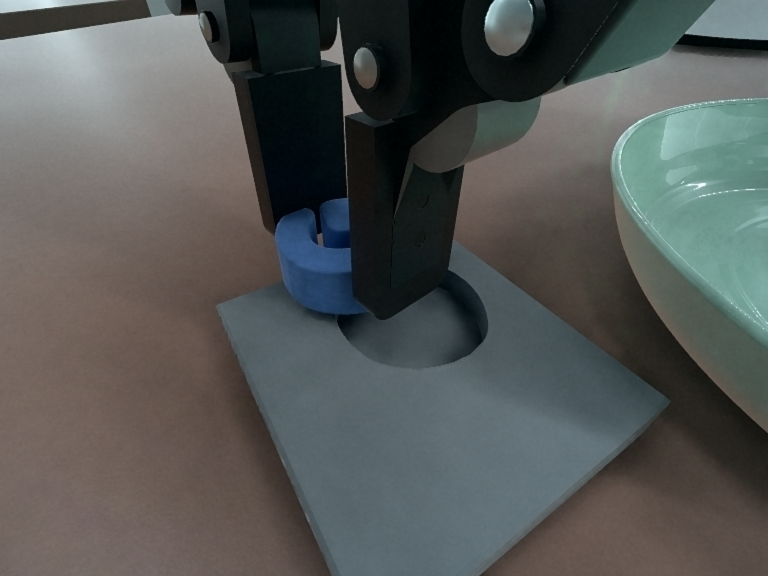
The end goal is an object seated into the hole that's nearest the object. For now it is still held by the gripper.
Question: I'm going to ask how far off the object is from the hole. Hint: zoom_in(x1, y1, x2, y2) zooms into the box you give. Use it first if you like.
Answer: zoom_in(120, 90, 590, 560)
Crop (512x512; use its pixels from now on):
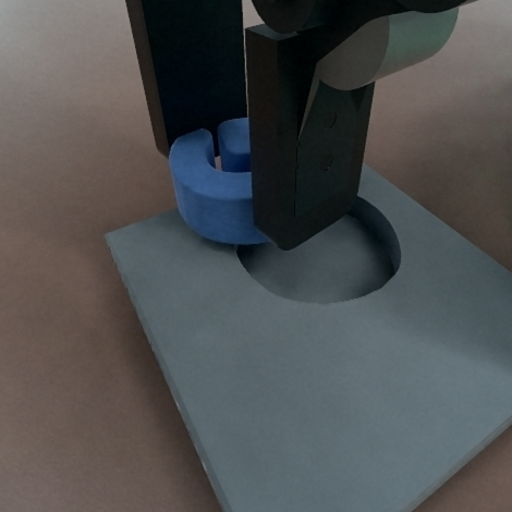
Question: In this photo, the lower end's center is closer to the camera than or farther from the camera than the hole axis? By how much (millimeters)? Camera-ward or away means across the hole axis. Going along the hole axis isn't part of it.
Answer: farther, 10.7 mm
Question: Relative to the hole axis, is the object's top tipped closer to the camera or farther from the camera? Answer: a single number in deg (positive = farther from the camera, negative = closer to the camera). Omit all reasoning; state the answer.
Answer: 1.2
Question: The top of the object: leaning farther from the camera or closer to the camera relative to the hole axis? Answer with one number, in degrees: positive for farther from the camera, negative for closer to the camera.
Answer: 1.2
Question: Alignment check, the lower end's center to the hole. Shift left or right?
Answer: right
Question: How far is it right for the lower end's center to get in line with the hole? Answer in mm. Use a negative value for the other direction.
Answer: 14.9
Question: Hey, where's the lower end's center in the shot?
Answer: (246, 198)
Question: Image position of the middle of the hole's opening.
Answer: (314, 238)
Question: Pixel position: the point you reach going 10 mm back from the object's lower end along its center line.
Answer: (243, 161)
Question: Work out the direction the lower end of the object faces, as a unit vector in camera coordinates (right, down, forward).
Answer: [-0.01, 0.76, 0.65]
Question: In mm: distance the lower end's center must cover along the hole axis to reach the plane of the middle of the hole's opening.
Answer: 2.4 mm
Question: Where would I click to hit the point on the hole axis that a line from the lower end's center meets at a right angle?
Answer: (315, 229)
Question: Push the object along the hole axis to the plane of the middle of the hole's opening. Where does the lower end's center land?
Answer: (246, 206)
